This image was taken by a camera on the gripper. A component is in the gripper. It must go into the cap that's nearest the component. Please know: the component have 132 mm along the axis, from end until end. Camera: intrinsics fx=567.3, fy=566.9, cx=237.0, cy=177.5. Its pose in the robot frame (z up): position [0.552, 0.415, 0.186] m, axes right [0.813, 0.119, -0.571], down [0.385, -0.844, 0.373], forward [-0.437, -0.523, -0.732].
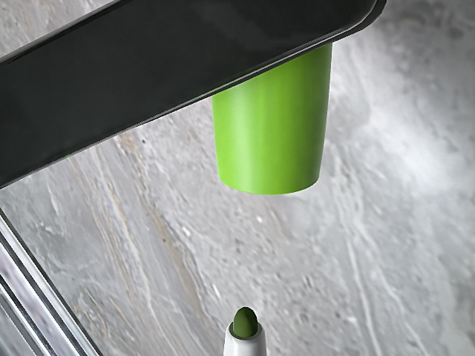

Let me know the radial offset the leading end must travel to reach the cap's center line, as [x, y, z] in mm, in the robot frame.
[-2.6, -0.8, -8.4]

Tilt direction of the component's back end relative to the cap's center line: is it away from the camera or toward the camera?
Away

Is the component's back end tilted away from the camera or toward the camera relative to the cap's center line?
Away
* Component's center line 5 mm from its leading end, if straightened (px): [245, 347]

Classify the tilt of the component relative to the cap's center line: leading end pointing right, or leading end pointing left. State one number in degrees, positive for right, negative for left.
1
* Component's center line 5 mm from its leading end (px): [245, 346]
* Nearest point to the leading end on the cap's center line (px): [267, 263]
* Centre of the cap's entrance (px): [268, 173]
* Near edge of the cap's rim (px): [269, 192]

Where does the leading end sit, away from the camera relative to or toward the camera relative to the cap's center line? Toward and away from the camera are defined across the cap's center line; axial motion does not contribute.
Toward

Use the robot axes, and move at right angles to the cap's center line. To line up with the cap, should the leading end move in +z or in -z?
-z
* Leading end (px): [245, 308]
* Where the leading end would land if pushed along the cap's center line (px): [245, 209]
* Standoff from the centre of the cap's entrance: 11 mm

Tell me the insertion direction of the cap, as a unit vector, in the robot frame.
[-0.18, 0.98, -0.04]
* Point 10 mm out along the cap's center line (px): [267, 253]

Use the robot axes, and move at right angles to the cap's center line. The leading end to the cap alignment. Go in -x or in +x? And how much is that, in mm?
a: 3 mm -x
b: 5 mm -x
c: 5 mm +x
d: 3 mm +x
a
